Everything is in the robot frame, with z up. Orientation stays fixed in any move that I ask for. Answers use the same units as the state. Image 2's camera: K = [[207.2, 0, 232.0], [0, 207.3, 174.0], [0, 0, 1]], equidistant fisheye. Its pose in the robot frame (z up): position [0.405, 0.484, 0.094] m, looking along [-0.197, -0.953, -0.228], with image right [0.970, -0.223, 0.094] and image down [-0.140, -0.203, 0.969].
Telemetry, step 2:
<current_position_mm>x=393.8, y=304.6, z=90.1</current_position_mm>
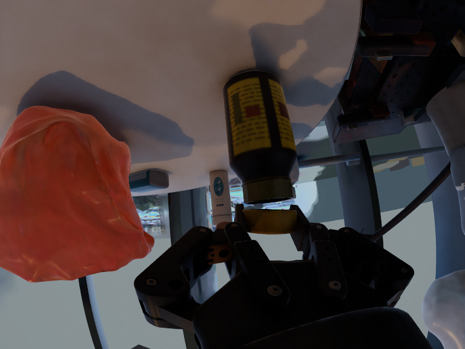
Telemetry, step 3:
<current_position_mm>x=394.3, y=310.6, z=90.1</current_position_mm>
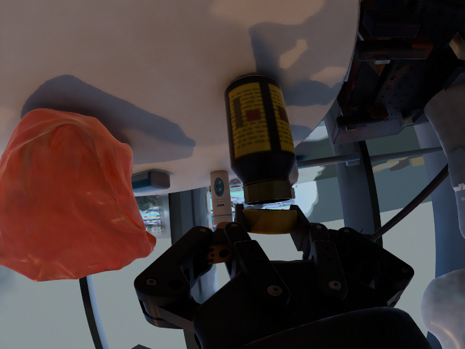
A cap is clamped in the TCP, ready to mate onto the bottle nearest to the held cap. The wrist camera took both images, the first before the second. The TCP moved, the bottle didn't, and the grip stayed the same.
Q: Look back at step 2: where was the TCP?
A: x=393.8, y=304.6, z=90.1

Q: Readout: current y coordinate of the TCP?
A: 310.6

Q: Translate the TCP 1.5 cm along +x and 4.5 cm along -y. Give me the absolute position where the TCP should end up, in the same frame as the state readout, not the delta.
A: x=409.3, y=265.6, z=90.1
